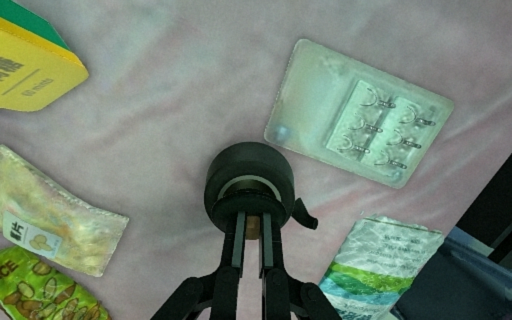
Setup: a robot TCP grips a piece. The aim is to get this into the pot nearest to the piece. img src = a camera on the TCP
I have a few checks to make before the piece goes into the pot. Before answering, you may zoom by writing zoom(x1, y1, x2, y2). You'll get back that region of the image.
zoom(190, 140, 320, 270)
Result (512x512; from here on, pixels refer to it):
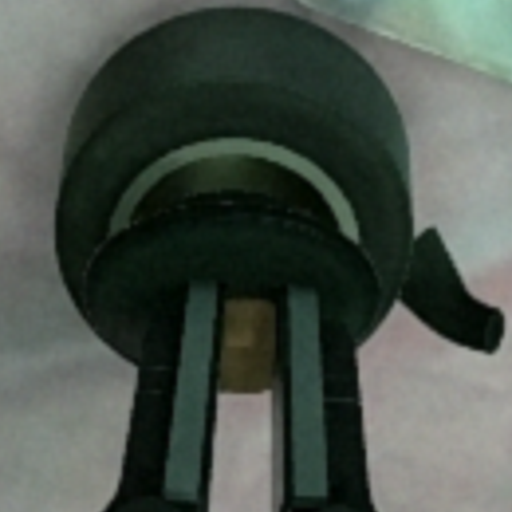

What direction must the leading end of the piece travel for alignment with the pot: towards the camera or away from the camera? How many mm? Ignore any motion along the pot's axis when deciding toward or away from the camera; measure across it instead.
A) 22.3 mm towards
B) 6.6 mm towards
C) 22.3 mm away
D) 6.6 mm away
D

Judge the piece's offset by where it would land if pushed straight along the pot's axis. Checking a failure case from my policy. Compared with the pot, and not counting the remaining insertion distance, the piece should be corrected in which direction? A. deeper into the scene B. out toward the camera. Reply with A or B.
A

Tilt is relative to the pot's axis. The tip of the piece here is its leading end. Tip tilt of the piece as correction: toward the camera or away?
As correction, the tip should be tilted 24° away from the camera.

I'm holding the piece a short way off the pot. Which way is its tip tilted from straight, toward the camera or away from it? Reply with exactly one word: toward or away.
toward
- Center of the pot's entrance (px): [233, 256]
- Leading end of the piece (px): [233, 252]
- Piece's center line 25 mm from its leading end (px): [230, 362]
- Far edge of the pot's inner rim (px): [229, 349]
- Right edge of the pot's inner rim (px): [344, 260]
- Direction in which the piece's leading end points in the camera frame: [0.00, -0.66, 0.75]
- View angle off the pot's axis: 31°
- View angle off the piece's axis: 55°
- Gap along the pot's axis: 9.4 mm
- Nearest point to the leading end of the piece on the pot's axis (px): [232, 279]
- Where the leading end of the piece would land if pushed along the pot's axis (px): [234, 230]
